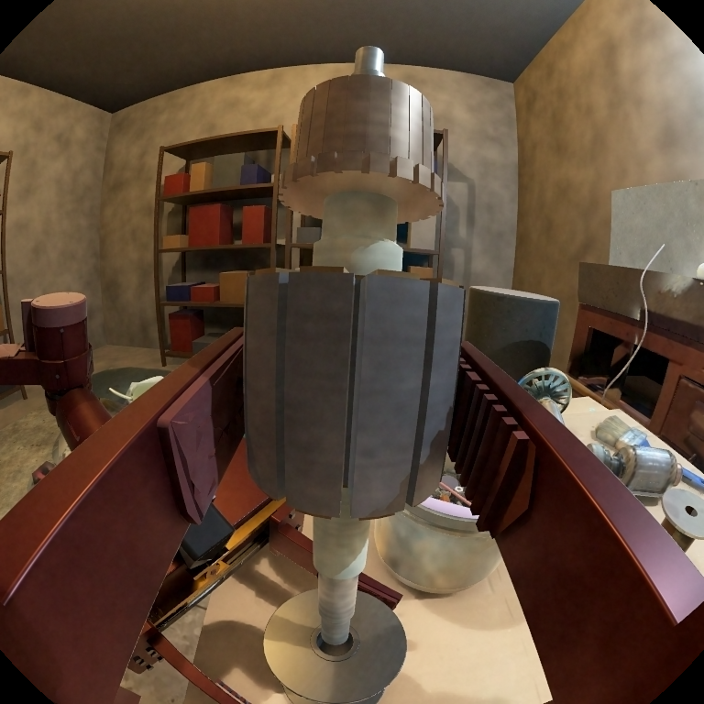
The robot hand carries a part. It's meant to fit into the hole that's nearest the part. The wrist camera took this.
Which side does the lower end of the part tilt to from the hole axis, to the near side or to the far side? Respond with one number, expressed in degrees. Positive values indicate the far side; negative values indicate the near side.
-9
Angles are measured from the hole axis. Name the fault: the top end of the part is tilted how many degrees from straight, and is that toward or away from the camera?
9 degrees away from the camera
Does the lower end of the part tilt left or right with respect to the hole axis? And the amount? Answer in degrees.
Left, 1 degree
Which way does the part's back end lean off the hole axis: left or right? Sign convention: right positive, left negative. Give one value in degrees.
1
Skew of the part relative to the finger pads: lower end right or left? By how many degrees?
0 degrees
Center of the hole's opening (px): (335, 640)
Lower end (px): (334, 635)
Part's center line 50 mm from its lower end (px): (340, 549)
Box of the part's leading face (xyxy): [321, 625, 348, 646]
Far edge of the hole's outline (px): (335, 626)
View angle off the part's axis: 30 degrees
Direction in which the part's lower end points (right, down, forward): [-0.06, 0.99, 0.14]
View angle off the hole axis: 21 degrees
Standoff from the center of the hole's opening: 5.6 mm
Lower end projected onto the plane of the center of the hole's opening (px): (334, 640)
